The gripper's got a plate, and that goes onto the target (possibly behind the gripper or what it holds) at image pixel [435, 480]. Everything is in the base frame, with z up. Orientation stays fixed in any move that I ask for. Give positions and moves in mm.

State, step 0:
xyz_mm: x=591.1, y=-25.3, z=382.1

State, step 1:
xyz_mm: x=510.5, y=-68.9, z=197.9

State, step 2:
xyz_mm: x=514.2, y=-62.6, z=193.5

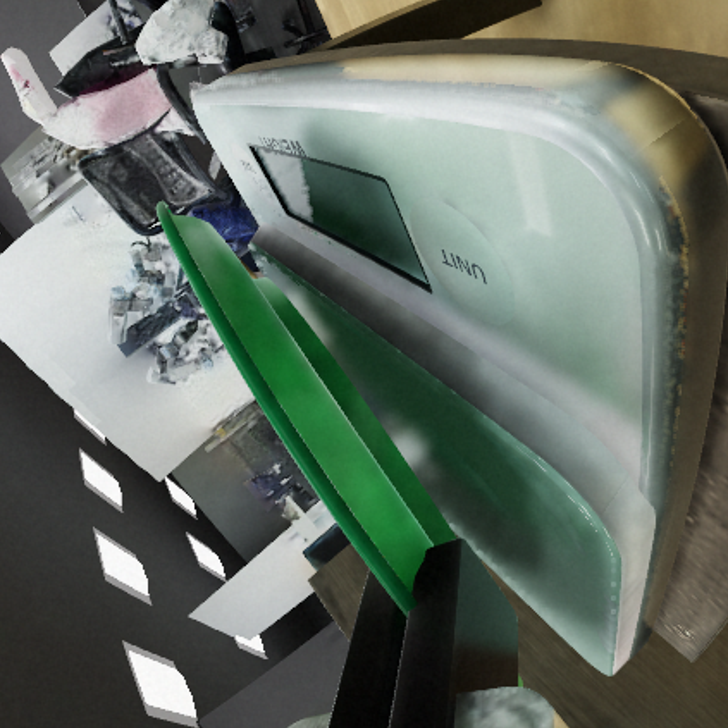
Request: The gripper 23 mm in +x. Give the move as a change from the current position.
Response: x=23.0, y=0.0, z=0.0
